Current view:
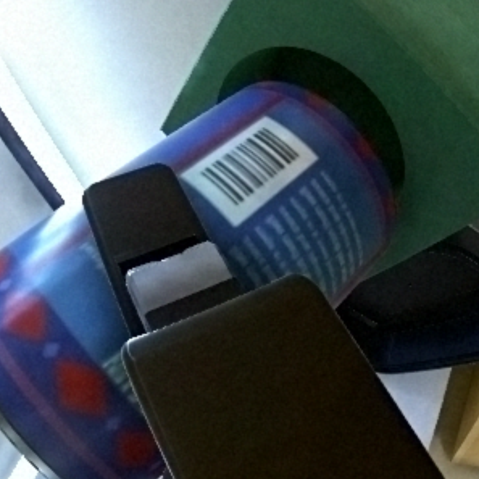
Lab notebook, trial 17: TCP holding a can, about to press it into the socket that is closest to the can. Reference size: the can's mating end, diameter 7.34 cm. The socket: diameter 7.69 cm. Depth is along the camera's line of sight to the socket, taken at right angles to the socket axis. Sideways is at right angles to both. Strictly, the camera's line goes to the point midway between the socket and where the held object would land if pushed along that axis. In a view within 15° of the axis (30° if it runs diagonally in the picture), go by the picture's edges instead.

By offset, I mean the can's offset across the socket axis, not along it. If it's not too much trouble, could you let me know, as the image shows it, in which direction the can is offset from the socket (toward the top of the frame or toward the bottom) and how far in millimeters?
Toward the bottom of the frame, 8 mm
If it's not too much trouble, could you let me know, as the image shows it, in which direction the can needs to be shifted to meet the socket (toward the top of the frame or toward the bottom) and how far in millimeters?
Toward the top of the frame, 8 mm
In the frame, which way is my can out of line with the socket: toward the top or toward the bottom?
bottom
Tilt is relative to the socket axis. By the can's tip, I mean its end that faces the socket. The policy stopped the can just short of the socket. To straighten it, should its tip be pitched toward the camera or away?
Its tip should be pitched away from the camera.
